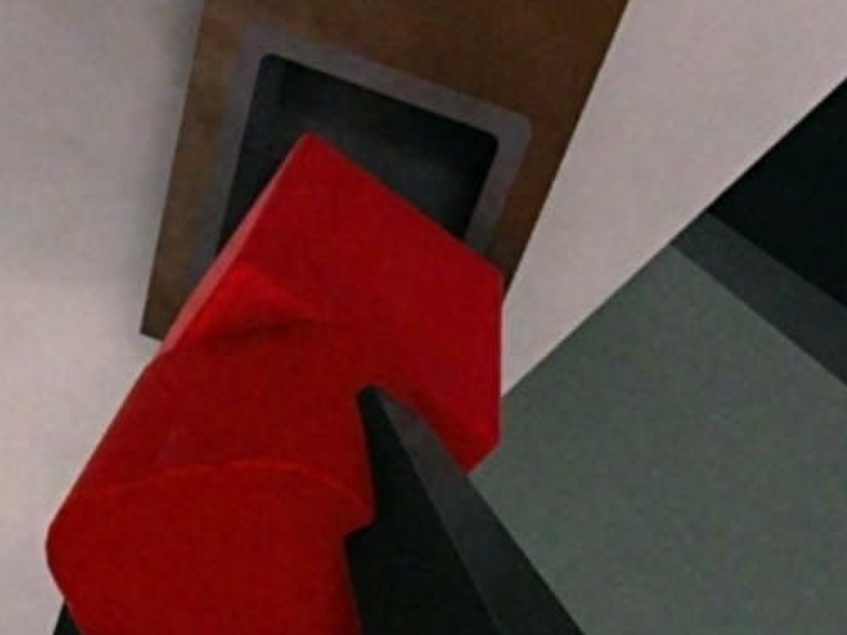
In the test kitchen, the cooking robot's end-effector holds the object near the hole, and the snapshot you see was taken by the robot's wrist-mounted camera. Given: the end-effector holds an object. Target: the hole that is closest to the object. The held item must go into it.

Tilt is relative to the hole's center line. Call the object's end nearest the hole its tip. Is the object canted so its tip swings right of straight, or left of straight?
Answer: Left
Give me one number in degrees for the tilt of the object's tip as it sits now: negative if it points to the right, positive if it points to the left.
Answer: +6°
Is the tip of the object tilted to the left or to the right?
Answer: The tip is tilted to the left.
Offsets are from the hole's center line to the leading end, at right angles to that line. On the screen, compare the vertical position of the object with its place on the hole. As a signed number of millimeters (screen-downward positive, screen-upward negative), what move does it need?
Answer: -9.2 mm
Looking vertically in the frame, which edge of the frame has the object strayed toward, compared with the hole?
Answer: The bottom edge
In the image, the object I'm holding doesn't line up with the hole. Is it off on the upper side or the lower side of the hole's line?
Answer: lower
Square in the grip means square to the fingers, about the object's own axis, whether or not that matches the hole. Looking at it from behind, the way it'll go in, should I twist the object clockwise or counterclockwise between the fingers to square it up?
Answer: clockwise
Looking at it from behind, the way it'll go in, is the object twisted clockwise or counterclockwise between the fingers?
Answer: counterclockwise
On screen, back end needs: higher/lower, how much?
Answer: Higher, 5°
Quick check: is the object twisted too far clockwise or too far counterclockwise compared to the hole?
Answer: clockwise
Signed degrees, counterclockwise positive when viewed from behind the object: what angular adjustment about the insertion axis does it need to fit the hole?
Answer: +19
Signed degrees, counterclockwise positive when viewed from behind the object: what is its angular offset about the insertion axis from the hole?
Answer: -19
